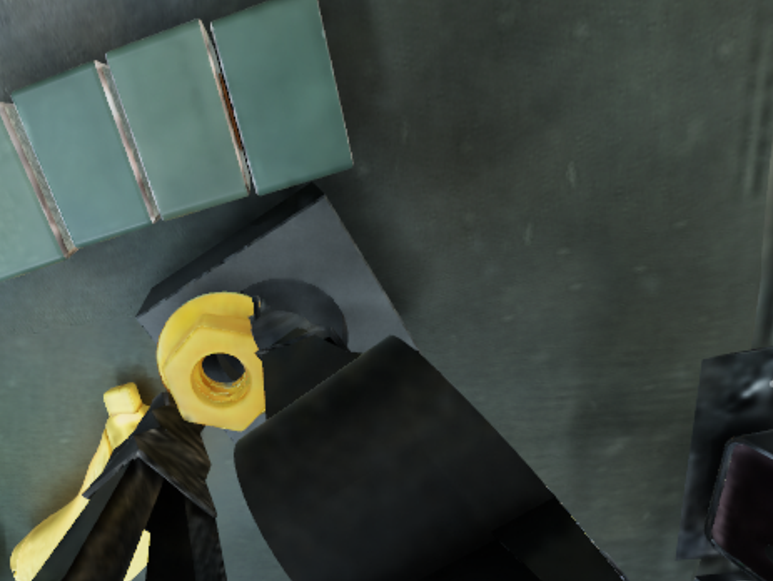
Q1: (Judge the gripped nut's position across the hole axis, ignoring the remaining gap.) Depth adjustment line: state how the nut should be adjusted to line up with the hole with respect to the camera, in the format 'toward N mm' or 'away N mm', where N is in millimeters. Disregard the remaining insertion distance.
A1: away 1.7 mm
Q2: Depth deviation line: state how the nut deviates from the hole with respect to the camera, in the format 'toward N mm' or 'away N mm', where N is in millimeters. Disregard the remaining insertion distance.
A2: toward 1.7 mm
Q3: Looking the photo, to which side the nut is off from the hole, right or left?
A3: Left
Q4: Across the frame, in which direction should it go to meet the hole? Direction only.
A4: right
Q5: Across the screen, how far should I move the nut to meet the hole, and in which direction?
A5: 14.5 mm to the right
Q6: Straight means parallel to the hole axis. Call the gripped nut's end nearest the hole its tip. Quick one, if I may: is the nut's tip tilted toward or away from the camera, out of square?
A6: Away
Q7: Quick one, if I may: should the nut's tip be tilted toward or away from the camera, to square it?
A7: Toward
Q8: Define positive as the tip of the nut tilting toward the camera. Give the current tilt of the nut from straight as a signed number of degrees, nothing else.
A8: -3.9
